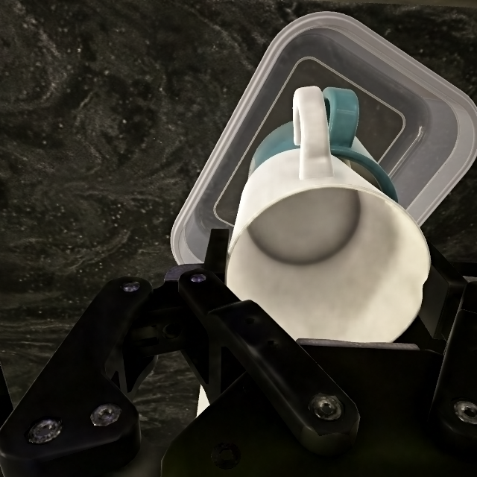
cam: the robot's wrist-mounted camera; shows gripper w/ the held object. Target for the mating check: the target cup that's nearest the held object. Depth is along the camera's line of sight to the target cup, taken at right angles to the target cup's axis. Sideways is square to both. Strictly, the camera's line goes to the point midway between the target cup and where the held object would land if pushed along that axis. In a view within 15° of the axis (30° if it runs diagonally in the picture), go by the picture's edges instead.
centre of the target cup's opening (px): (324, 221)
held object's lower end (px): (300, 209)
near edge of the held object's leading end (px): (280, 152)
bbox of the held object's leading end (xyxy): [240, 148, 362, 263]
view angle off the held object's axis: 20°
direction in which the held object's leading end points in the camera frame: [0.03, -0.38, 0.92]
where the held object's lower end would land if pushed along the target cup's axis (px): (299, 206)
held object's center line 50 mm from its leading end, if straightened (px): (312, 254)
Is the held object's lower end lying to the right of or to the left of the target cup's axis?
left
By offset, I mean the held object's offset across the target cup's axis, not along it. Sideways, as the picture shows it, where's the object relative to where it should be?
Too far left
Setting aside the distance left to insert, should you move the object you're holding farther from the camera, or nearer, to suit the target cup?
Farther
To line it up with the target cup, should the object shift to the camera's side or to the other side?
the other side
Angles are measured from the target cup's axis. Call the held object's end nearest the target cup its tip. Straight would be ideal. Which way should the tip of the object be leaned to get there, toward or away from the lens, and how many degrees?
Toward the lens, 4°
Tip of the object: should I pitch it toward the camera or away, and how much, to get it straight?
Toward, 4°
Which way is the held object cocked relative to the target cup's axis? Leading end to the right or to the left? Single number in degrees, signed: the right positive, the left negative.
-1
